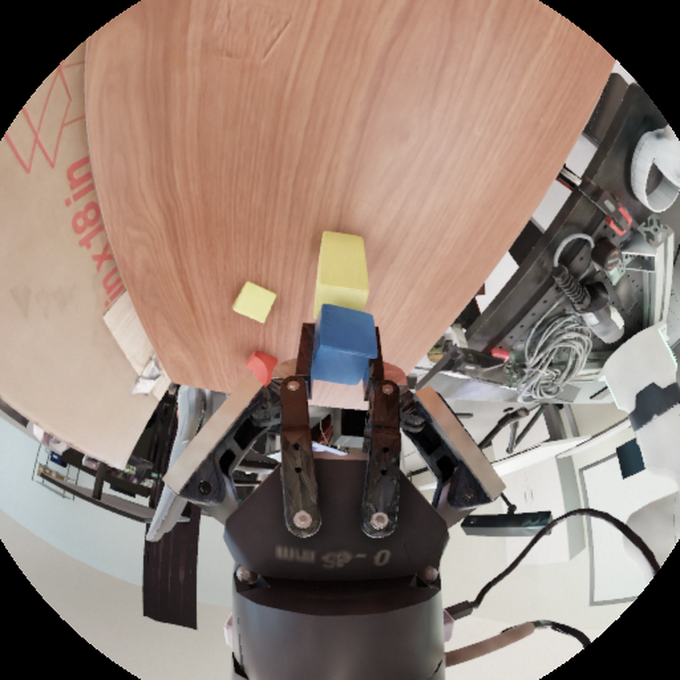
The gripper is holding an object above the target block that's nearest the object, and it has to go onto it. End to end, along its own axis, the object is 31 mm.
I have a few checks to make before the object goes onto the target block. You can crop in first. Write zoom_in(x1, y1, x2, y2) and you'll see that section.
zoom_in(260, 260, 400, 400)
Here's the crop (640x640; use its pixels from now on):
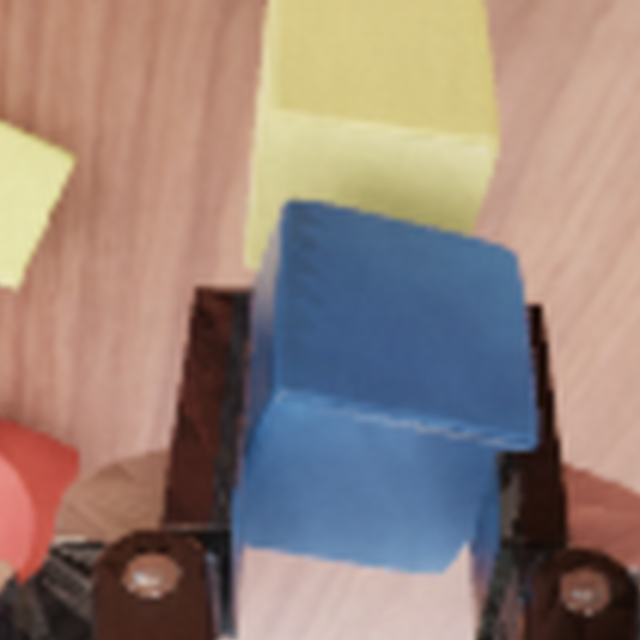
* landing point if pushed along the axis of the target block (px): [368, 253]
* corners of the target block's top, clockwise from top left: [265, 115], [506, 147], [451, 300], [240, 276]
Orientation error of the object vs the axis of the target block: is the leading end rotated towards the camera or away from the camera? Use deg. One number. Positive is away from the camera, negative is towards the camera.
+3
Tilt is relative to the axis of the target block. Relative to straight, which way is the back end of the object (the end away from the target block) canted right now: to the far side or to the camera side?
Camera side
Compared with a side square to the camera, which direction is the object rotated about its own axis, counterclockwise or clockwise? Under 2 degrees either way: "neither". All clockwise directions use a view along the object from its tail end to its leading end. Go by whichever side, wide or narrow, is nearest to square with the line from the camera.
clockwise
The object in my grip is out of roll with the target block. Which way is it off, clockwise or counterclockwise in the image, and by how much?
Clockwise, by 8°.
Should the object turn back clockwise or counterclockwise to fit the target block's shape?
counterclockwise
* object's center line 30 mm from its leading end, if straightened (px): [369, 501]
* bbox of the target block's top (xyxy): [240, 115, 506, 300]
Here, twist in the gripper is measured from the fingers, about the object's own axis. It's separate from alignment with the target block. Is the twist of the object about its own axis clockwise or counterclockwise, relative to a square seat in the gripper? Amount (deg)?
clockwise, 14 degrees
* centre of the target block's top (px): [366, 214]
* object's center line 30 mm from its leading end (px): [368, 492]
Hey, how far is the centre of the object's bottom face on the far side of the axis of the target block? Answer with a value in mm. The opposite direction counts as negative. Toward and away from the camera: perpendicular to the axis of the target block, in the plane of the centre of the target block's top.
+7
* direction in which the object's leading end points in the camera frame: [0.00, -0.76, 0.65]
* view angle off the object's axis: 47 degrees
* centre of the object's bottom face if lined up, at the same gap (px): [366, 260]
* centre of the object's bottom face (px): [368, 298]
